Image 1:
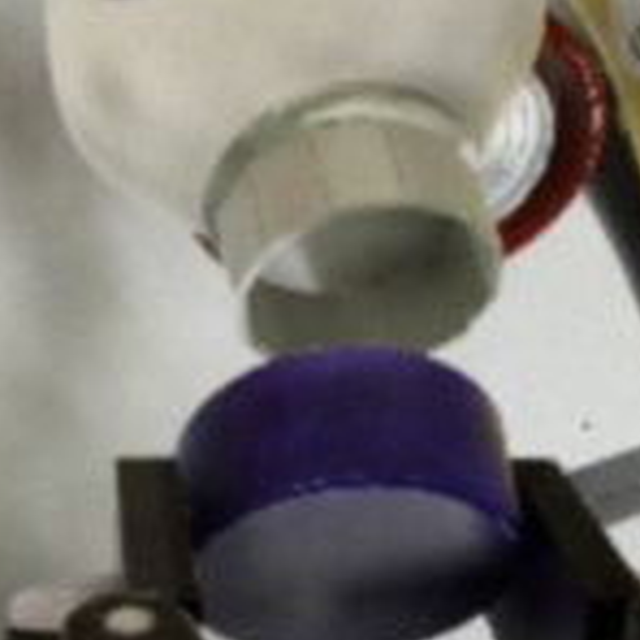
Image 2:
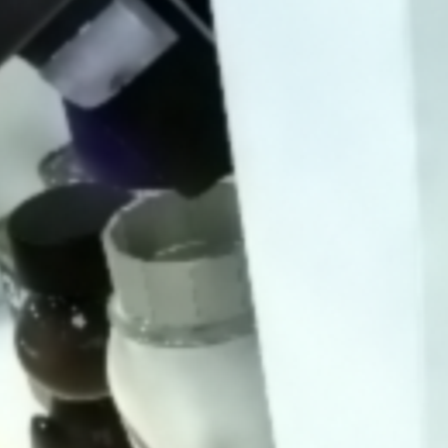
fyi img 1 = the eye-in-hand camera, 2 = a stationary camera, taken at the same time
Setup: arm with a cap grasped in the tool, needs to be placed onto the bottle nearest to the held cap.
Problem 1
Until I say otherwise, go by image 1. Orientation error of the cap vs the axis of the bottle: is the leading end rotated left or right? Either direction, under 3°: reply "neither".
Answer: right
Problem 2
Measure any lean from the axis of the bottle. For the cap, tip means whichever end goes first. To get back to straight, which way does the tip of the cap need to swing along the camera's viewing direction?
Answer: Toward the camera
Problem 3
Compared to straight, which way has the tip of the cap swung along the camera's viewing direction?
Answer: Away from the camera
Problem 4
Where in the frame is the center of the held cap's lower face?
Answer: (336, 452)
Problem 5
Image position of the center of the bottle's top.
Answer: (370, 294)
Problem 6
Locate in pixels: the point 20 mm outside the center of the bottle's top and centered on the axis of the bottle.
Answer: (403, 422)
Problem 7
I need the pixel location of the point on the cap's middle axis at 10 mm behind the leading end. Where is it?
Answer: (345, 523)
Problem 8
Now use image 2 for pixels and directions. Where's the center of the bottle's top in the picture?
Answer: (187, 221)
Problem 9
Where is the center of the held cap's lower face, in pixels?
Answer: (183, 135)
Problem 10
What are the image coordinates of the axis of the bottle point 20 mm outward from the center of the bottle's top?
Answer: (173, 132)
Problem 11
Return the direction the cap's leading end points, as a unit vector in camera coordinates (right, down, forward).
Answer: [0.10, 0.79, 0.60]
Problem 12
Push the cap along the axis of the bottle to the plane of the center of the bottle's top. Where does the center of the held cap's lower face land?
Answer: (200, 239)
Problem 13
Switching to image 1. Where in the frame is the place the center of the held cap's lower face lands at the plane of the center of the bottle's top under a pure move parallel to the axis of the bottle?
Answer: (303, 306)
